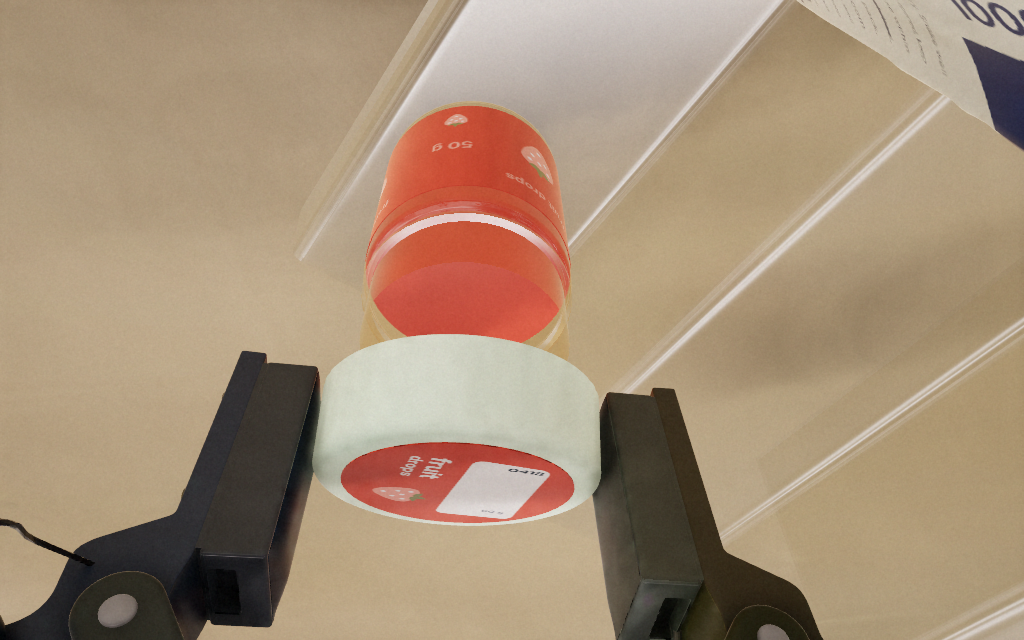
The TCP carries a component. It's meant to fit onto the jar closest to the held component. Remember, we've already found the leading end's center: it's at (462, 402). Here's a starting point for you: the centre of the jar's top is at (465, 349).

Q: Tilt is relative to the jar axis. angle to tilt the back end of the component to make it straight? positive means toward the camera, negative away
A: +20°

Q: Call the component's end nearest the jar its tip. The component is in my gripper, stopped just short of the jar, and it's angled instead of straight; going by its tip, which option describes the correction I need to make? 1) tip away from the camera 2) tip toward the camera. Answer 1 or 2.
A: 1

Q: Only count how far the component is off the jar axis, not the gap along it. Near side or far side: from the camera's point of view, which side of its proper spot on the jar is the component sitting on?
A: Near side

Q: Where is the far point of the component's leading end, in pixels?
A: (459, 453)

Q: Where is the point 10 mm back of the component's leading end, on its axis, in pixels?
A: (459, 448)

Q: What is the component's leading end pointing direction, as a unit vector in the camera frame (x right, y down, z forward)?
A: [0.02, -0.85, 0.53]

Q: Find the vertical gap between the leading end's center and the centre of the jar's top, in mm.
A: 19.4

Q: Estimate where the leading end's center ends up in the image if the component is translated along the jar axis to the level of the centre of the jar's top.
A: (466, 341)

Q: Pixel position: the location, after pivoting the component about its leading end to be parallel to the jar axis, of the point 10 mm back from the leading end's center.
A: (460, 438)
